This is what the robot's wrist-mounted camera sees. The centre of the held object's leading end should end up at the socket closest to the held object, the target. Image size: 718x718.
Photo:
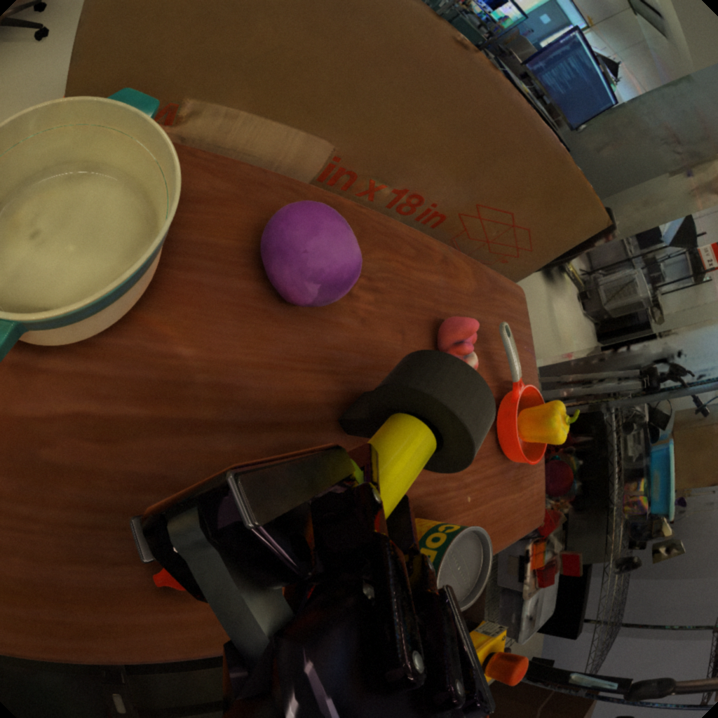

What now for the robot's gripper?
Swing the held object's tail end 3 degrees farther from the camera, pivoting on its leading end. Move the held object 0.0022 m right and 0.0031 m farther from the camera. Then guide it straight in.
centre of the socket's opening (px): (417, 433)
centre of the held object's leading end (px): (411, 434)
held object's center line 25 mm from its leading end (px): (385, 468)
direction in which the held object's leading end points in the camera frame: [0.58, -0.52, 0.63]
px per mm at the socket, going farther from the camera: 1.0
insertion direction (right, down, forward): [0.59, -0.56, 0.59]
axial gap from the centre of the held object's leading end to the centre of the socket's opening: 0.0052 m
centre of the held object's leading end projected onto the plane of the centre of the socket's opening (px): (416, 428)
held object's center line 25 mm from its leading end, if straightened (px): (385, 469)
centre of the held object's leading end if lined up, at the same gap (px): (412, 439)
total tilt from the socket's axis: 3 degrees
